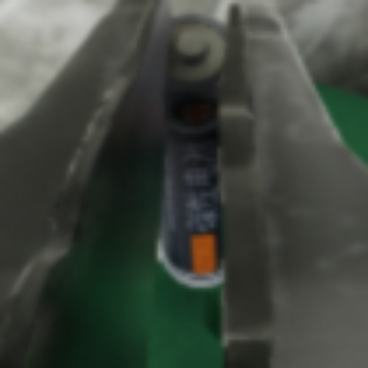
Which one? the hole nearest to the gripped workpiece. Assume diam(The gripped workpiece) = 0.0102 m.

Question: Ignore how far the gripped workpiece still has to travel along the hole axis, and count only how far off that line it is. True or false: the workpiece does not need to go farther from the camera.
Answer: True
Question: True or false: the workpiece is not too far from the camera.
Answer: False
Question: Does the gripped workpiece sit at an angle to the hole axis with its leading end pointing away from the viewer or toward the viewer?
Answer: Away
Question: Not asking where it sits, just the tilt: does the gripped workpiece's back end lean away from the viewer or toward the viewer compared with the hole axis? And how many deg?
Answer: Toward, 12°
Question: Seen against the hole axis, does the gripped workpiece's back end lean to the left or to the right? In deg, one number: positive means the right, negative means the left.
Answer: 1
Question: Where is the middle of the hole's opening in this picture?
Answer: (246, 307)
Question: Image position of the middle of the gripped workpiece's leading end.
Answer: (202, 250)
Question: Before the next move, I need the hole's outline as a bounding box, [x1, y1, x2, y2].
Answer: [201, 270, 290, 347]
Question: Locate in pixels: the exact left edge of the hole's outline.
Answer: (201, 311)
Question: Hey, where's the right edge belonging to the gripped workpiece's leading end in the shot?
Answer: (242, 247)
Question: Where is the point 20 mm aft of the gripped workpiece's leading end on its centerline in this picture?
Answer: (197, 165)
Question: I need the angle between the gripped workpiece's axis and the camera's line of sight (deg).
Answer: 27°
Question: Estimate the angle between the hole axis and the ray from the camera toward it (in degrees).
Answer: 38°
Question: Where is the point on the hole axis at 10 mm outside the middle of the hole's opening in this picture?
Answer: (242, 251)
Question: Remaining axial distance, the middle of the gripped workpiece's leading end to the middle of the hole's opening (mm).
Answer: 2.0 mm
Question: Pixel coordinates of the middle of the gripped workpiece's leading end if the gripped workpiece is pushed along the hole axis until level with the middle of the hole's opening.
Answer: (203, 261)
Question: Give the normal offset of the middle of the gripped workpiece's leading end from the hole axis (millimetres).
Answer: 8.9 mm
